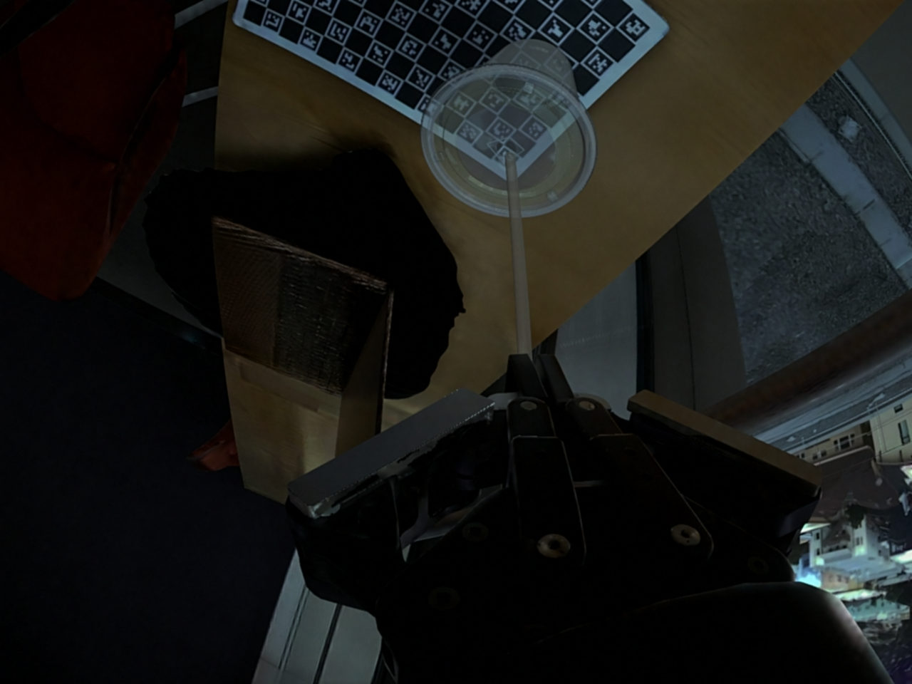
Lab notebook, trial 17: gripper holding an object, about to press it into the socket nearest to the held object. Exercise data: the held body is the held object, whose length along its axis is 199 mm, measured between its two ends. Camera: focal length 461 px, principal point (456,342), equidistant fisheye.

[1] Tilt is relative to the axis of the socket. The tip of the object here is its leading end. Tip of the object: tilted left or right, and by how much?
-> Left by 13°

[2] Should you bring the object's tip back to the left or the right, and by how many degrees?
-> The right, 13°

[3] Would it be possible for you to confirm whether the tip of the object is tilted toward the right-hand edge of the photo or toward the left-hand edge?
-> It is tilted toward the left-hand edge.

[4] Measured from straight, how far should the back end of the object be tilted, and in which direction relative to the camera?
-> 5°, toward the camera

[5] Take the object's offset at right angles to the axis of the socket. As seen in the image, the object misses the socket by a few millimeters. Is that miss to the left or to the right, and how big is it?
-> To the right, 4 mm
